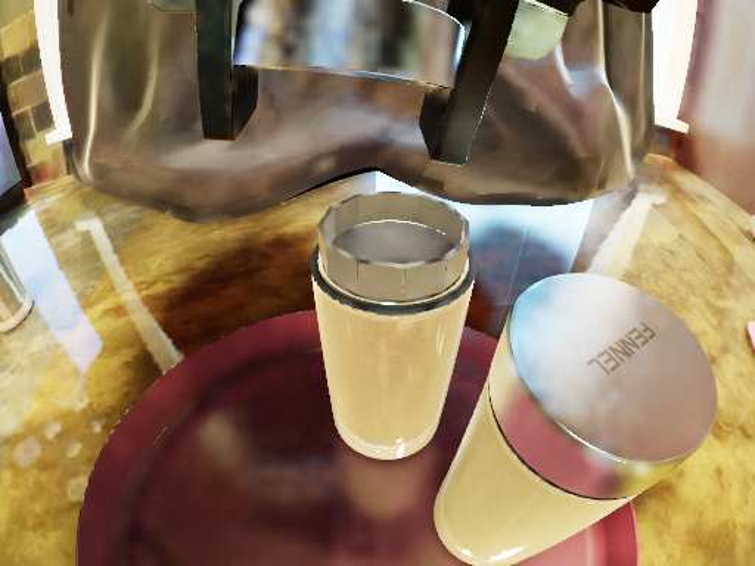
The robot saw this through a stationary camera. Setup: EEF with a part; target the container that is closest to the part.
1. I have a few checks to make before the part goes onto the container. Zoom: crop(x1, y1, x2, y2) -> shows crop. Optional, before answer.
crop(200, 0, 600, 400)
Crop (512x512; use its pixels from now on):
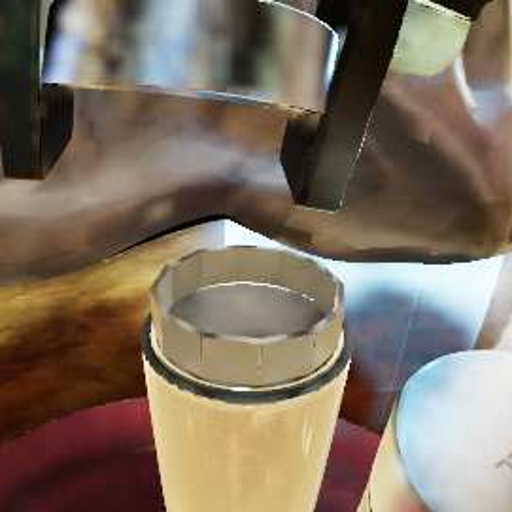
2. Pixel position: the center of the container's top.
(249, 284)
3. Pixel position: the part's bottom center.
(183, 93)
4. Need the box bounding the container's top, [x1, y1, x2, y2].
[149, 244, 346, 342]
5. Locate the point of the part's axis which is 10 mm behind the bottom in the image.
(192, 32)
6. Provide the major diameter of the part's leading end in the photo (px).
285 px
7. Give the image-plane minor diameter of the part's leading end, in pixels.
14 px
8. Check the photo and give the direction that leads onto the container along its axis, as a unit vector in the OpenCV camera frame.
[0.00, 0.78, 0.63]
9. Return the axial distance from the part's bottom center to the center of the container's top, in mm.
36.1 mm
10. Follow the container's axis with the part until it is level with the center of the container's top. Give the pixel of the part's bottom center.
(190, 292)
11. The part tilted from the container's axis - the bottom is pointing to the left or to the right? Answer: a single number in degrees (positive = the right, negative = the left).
-8
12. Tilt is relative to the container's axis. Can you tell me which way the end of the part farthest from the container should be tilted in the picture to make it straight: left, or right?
Left
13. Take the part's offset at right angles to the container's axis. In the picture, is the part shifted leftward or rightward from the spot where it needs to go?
It's shifted leftward.
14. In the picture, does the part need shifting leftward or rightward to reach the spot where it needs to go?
It needs shifting rightward.
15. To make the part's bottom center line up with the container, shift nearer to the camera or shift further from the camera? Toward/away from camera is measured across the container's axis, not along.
further
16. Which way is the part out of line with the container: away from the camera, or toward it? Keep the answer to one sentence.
It is out of line toward the camera.
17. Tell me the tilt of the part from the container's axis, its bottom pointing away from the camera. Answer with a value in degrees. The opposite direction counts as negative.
-8
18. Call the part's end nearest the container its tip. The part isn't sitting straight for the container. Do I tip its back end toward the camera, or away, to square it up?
Toward
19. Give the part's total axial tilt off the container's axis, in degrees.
11°
